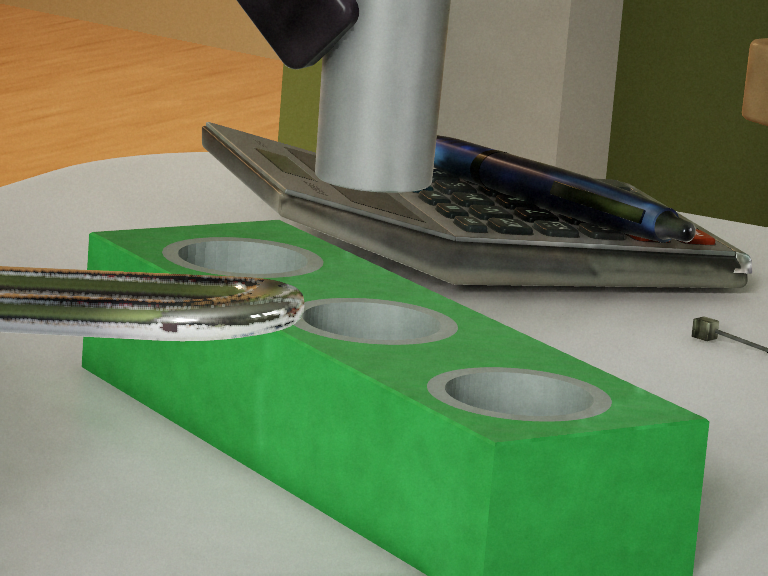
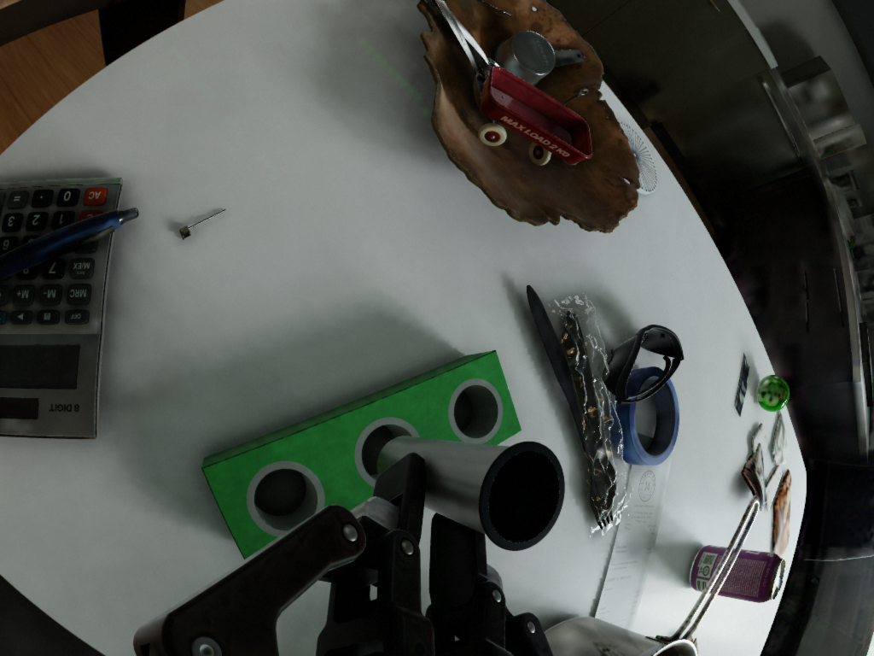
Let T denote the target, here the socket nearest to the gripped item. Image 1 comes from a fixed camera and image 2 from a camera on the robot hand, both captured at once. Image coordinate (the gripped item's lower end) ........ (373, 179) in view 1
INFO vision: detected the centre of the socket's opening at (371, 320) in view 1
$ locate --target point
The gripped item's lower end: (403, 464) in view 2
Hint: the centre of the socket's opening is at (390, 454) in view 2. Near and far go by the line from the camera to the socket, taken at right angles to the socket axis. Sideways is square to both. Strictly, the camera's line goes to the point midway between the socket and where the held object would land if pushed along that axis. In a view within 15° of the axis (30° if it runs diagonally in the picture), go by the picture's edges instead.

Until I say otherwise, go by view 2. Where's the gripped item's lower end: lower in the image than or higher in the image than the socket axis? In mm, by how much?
3.0 mm lower
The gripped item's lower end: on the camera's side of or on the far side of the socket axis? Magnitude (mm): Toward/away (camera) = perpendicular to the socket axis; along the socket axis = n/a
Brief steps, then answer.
View 2: leading end at (403, 464), socket at (390, 454)
View 1: leading end at (373, 179), socket at (371, 320)
Let g be the gap along the axis, d the offset away from view 2's camera, and s the offset downward in view 2
s ≈ 3.0 mm
In view 2 it looks 7.2 mm out along the axis: 0.41 g + 0.91 d - 0.02 s = 7.2
In view 1 it looks 32.0 mm out along the axis: 0.97 g - 0.26 d + 0.03 s = 32.0
Solving: g = 31.3 mm, d = -6.1 mm
Answer: 6.1 mm to the camera's side
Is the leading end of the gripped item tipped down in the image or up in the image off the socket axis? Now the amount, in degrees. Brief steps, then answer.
Leading end at (403, 464)
50 mm back along its center line: (465, 482)
If it were straight, that would be at (464, 482)
The difference has a component of 0.7 px up in the image
At about 2.82 px/mm, that's 0.7 / 2.82 = 0.2 mm
Its rear end leans asin(0.2 / 50) = 0° that way
Answer: 0 degrees
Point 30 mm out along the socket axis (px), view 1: (382, 192)
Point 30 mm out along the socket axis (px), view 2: (415, 461)
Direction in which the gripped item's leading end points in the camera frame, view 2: [-0.50, 0.16, 0.85]
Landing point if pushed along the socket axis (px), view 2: (378, 456)
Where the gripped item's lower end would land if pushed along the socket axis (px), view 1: (362, 312)
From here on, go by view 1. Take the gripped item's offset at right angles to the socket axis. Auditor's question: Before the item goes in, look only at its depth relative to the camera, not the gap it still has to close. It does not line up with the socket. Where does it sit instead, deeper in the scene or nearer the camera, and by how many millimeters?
Deeper in the scene, 6.4 mm
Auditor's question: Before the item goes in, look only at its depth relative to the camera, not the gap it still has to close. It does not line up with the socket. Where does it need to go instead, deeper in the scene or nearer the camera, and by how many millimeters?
Nearer the camera, 6.4 mm
